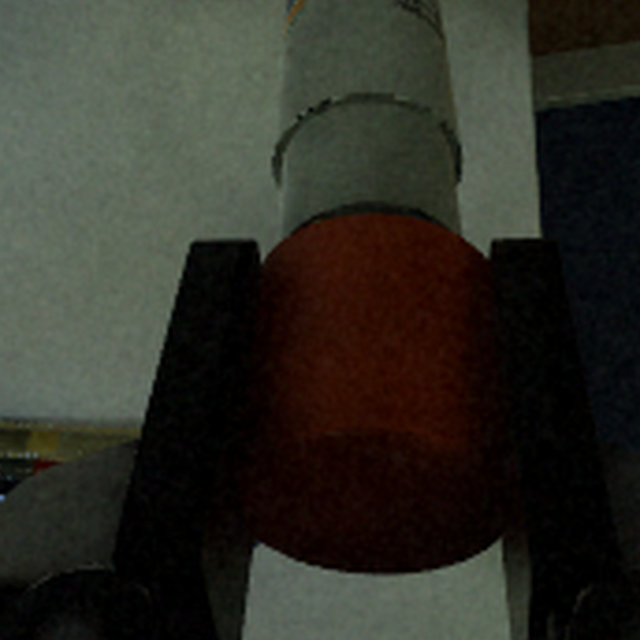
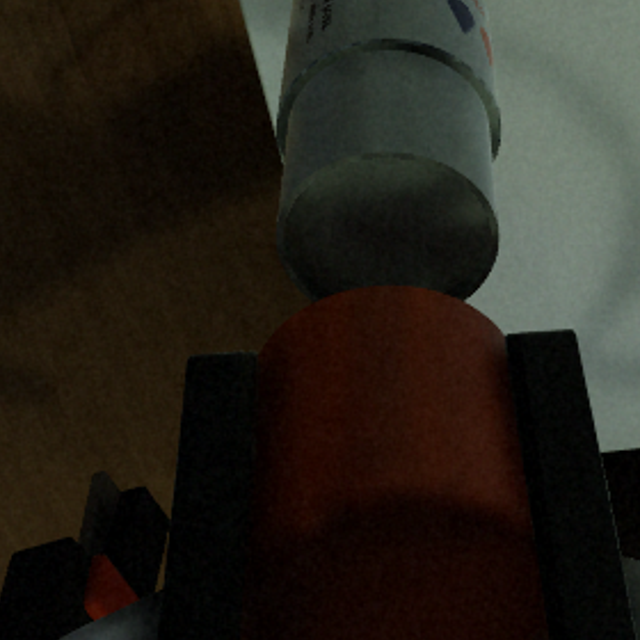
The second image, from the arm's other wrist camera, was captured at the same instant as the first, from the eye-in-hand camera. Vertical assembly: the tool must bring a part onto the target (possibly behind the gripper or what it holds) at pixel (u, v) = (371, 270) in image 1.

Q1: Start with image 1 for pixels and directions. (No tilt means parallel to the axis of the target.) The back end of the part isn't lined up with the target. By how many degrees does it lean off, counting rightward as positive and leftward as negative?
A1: -3.0°
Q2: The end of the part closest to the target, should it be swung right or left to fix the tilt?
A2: It should be swung left.
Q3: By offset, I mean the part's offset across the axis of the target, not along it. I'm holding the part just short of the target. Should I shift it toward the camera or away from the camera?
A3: I should shift it away from the camera.
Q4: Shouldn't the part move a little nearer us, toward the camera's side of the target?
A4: No
